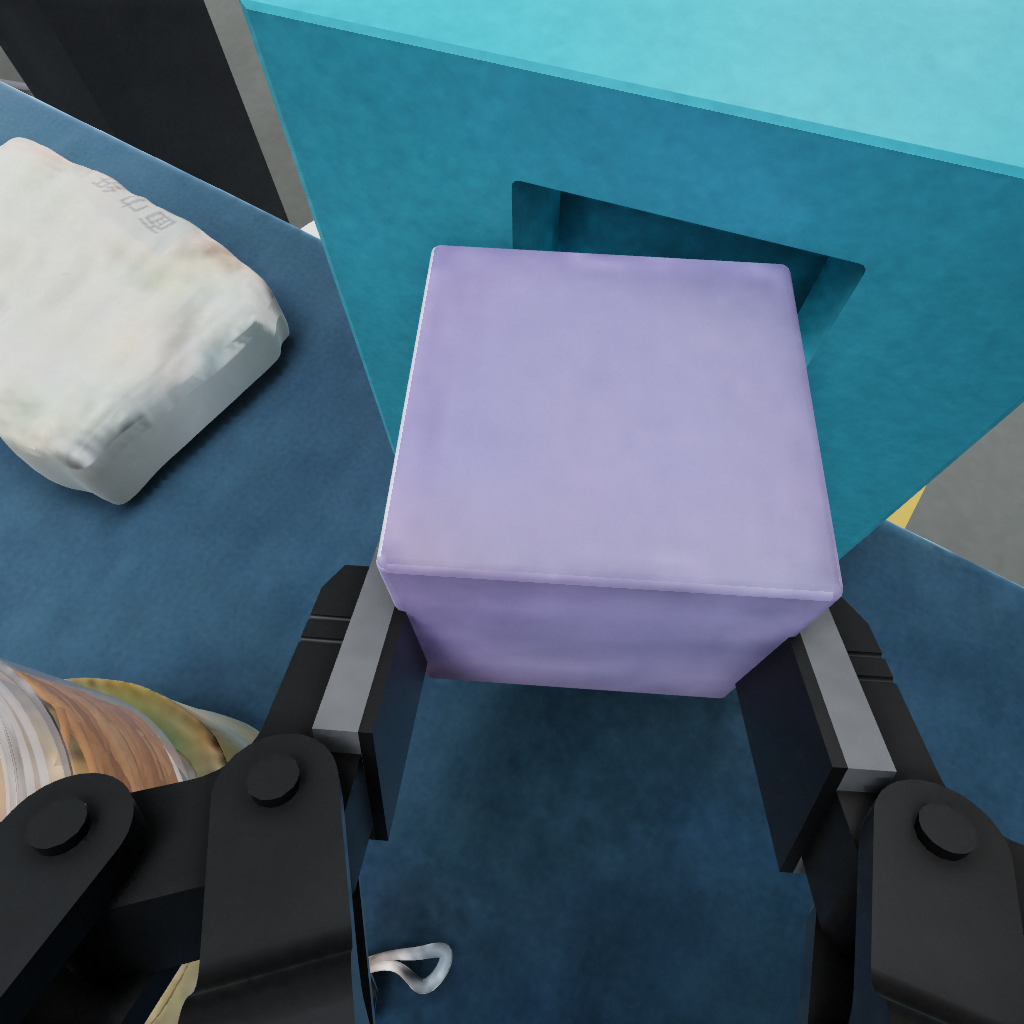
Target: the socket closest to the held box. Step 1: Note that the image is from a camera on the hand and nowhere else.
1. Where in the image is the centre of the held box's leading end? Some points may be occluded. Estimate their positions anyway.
(592, 363)
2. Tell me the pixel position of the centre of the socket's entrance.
(653, 335)
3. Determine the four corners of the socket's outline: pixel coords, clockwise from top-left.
(511, 178), (869, 265), (756, 449), (514, 379)
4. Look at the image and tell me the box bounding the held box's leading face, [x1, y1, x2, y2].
[431, 240, 790, 449]
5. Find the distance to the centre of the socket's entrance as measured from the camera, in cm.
13.0 cm
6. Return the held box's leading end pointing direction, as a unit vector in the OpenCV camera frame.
[0.07, -0.89, 0.45]
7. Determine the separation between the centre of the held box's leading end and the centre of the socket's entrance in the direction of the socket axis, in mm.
8.8 mm
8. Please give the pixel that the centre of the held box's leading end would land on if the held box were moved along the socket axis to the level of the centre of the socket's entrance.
(606, 324)
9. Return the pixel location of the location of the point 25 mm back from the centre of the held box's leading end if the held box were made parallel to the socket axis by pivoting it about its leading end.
(546, 486)
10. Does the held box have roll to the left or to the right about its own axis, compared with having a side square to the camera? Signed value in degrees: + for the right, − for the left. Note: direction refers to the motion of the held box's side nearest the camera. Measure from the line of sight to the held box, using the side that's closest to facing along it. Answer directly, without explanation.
4.4
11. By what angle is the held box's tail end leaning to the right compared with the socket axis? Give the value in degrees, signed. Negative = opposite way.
15.1
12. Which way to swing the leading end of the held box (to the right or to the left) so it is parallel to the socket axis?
Right
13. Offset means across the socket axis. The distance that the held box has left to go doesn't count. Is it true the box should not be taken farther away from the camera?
Yes
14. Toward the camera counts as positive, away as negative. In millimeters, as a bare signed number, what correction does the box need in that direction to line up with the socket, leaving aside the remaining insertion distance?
1.1
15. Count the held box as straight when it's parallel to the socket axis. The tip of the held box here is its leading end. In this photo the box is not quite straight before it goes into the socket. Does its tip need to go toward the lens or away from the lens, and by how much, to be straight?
Toward the lens, 4.3°
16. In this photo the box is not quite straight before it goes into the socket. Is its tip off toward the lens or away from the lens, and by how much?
Away from the lens, 4.3°
